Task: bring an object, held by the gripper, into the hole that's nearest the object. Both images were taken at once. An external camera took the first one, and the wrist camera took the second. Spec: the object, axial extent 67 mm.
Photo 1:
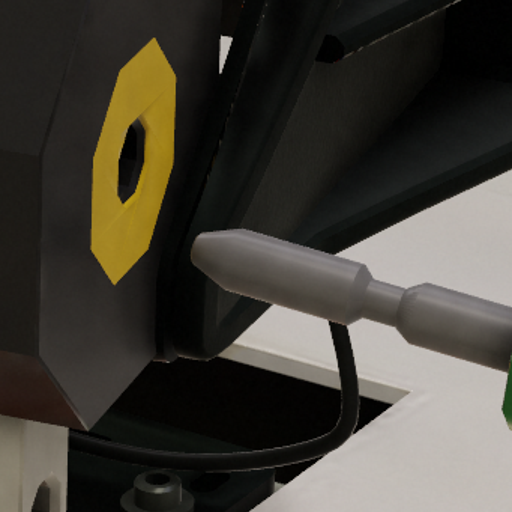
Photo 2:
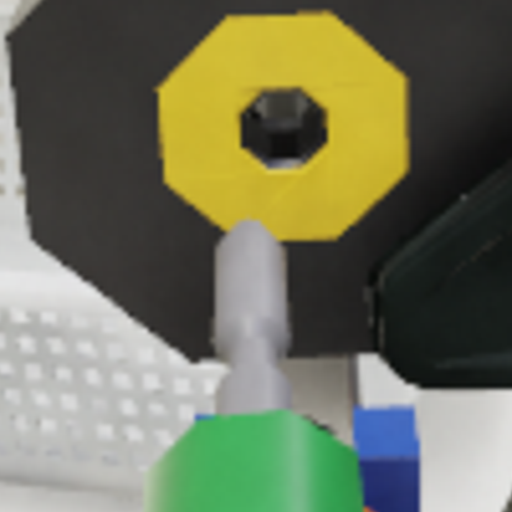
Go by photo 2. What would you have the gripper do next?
Swing the object's back end 7° nearer to the camera, pivoting on its leading end. Move the object 3 mm to the right and 6 mm nearer to the camera. Then guide it straight in.
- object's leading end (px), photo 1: x=194, y=247
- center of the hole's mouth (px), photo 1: x=133, y=161
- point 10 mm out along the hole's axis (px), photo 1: x=232, y=178
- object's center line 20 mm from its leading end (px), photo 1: x=394, y=306
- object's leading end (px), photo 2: x=248, y=231
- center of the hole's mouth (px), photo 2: x=284, y=130
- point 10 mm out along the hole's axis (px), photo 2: x=287, y=178
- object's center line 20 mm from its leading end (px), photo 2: x=252, y=375
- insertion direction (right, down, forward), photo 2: [-0.02, -0.43, 0.90]
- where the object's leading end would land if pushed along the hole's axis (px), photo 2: x=248, y=193
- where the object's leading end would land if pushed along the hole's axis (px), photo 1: x=118, y=234
